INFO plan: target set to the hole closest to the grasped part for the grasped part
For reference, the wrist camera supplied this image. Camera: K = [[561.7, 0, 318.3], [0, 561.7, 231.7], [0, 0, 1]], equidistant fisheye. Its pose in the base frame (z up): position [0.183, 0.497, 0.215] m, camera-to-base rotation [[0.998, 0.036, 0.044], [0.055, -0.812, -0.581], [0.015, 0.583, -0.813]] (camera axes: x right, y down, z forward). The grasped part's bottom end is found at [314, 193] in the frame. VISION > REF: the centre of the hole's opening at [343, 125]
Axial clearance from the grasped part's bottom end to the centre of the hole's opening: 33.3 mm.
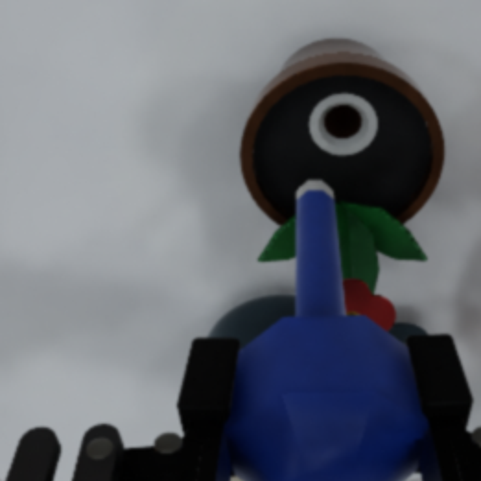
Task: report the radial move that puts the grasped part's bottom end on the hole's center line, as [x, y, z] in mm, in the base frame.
[9.3, 5.6, 0.0]

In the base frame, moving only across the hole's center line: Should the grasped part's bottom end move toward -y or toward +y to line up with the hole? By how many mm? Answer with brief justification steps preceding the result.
Move to the right ≈ 9.9 mm, along [0.99, 0.13, 0.00]
Move away from the viewer ≈ -4.4 mm, along [0.13, -0.99, 0.00]
y: 9.9 × 0.13 + -4.4 × -0.99 = 5.6 mm
=> +y, 5.6 mm

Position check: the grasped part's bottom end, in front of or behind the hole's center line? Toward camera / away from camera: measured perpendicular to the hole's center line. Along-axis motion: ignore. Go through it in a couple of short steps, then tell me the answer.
Leading end at [314, 193], hole at [343, 125]
Gap along the axis ≈ 33.3 mm
Pushed straight in, it lands at [313, 139]
Its miss has a component of 12.3 px away from the viewer
Scale that way ≈ 2.78 px/mm
Offset = 12.3 / 2.78 = 4.4 mm
=> Behind

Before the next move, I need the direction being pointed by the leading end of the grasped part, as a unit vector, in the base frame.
[-0.01, -0.02, -1.00]

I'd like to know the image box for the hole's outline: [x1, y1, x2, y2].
[320, 103, 366, 145]

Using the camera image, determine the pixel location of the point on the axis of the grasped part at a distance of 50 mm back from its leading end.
[320, 319]

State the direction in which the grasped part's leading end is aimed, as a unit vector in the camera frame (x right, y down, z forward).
[-0.03, -0.57, 0.82]
